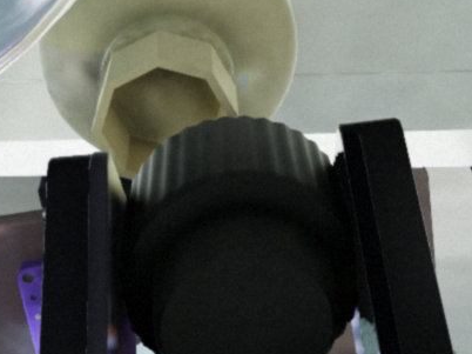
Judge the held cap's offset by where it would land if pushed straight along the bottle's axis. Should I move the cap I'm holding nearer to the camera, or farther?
I should move it farther.
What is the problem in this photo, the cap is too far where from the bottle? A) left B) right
B
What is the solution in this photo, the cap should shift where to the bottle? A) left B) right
A
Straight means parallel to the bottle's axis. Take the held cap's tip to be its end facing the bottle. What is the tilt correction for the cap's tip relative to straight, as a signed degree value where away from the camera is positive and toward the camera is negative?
-1.7°
